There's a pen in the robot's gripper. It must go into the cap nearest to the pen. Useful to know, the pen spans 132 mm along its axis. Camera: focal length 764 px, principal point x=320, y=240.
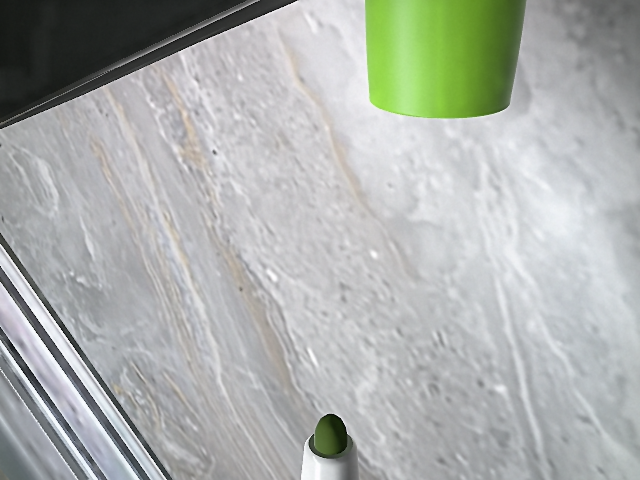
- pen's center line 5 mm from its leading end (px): x=330, y=466
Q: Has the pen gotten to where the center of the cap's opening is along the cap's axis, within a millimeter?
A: no
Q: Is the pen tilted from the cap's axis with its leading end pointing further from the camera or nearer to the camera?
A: nearer
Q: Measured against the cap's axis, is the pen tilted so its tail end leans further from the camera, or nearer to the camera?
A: further
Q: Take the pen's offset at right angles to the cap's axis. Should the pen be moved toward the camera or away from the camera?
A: away from the camera
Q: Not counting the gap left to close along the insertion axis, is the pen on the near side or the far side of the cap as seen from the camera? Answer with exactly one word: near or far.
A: near
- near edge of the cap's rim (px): x=442, y=116
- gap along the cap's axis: 21.4 mm
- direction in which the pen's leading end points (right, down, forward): [0.00, -0.90, -0.44]
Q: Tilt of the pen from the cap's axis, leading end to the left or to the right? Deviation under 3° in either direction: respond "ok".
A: ok
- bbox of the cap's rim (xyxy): [378, 87, 501, 116]
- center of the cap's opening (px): x=438, y=100
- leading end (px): x=330, y=416
